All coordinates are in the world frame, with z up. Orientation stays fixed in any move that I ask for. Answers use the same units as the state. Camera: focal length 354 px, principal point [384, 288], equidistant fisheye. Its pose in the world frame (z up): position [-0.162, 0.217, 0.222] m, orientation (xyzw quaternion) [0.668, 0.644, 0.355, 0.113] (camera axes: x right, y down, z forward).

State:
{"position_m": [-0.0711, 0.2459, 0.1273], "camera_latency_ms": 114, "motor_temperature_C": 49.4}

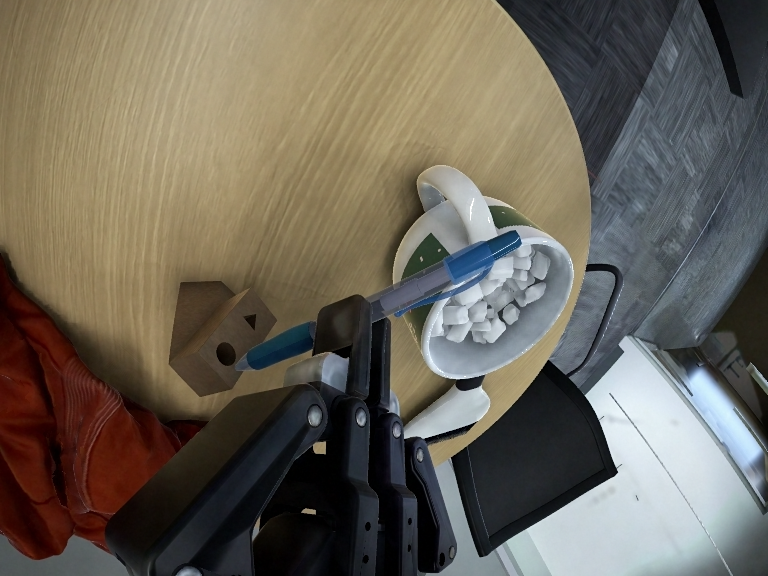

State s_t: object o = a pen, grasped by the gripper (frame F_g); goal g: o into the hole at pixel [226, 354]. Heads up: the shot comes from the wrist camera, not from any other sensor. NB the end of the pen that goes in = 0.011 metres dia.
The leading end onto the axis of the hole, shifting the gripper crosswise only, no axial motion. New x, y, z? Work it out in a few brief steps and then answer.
Now at [-0.0711, 0.2459, 0.1273]
Move by [-0.0027, 0.0029, -0.0098]
x: -0.0711 - 0.0027 = -0.0738
y: 0.2459 + 0.0029 = 0.2488
z: 0.1273 - 0.0098 = 0.1175
Final answer: [-0.0738, 0.2488, 0.1175]
